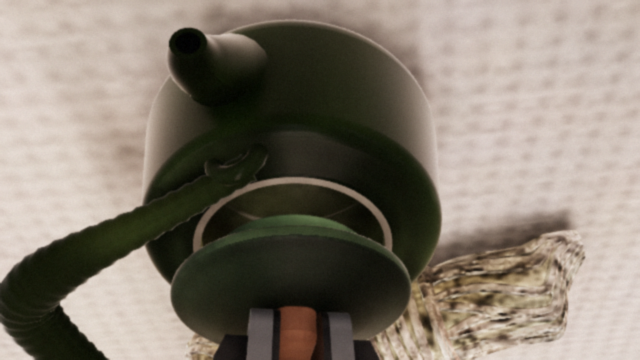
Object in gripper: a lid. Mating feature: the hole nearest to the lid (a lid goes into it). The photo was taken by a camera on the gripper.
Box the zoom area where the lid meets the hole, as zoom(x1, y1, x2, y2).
zoom(110, 40, 430, 360)
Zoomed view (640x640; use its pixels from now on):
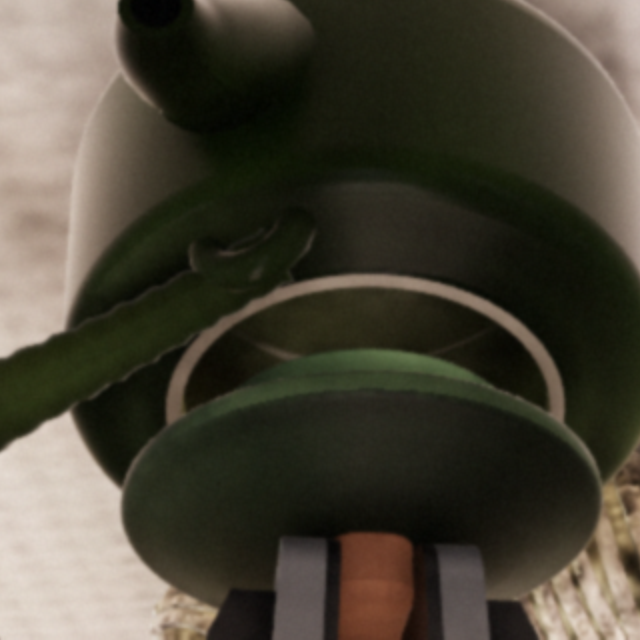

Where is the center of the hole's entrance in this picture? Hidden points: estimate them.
(367, 425)

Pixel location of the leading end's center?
(364, 443)

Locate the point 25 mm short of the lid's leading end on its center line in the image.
(366, 619)

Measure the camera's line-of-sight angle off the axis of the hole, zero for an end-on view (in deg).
48.8°

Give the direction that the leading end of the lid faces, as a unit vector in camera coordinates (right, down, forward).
[-0.05, -0.74, 0.67]

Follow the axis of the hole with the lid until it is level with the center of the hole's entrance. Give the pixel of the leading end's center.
(364, 412)

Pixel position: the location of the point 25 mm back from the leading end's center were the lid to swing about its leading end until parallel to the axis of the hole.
(364, 606)

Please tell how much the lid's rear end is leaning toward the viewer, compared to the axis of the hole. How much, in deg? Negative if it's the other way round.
-6.9

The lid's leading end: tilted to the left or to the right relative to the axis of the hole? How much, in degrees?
Left, 0.3°

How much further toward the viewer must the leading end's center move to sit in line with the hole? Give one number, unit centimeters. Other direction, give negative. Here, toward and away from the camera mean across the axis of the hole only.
-0.28

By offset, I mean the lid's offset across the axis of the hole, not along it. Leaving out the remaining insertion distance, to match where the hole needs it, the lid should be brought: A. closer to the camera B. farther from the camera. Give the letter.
B
